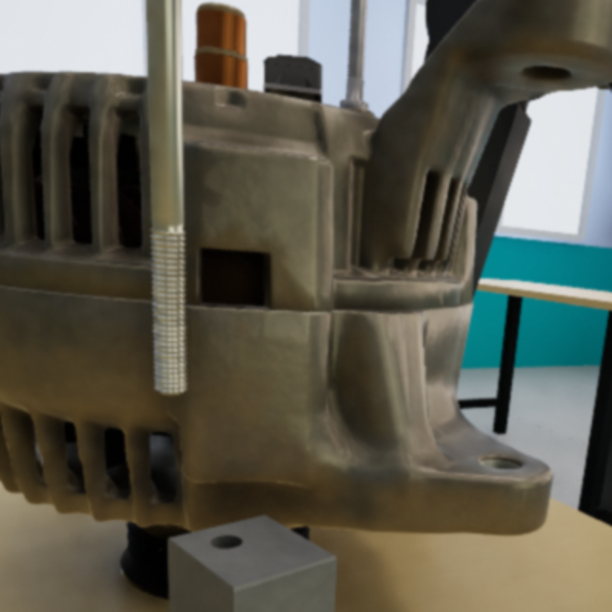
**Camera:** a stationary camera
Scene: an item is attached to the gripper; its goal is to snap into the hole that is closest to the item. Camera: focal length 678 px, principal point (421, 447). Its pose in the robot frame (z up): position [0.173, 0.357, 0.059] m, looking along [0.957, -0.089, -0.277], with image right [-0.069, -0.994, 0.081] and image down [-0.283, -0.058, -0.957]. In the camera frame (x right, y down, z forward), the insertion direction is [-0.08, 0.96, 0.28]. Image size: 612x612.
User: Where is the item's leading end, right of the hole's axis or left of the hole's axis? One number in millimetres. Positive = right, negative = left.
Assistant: -8.4
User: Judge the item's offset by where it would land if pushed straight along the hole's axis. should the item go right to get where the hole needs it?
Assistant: yes
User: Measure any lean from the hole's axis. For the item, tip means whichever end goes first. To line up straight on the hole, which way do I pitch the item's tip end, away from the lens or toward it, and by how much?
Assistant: Toward the lens, 7°
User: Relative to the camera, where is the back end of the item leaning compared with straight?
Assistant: Toward the camera
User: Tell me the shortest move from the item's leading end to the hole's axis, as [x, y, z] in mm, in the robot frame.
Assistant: [4.7, -7.5, 0.0]
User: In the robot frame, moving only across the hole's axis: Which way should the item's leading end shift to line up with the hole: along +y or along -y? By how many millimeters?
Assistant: -y, 7.5 mm
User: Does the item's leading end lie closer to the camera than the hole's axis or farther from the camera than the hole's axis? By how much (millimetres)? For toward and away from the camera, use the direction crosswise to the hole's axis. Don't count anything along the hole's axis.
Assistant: closer, 2.8 mm
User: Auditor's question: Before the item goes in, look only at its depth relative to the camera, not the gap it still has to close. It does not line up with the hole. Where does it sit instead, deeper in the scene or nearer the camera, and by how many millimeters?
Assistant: Nearer the camera, 2.8 mm
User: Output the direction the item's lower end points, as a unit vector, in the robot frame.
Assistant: [0.11, 0.03, -0.99]
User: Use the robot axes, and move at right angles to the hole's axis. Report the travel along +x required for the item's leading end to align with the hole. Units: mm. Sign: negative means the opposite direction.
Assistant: 4.7
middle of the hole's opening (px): (226, 541)
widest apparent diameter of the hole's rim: 33 px
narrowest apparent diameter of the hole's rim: 13 px
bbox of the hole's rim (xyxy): [209, 535, 242, 548]
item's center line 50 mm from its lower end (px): (164, 21)
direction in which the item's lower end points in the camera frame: [-0.12, 0.92, 0.38]
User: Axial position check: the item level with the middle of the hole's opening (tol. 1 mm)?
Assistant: no
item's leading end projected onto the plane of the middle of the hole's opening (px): (174, 551)
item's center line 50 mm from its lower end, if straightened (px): (163, 29)
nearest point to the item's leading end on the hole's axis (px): (226, 389)
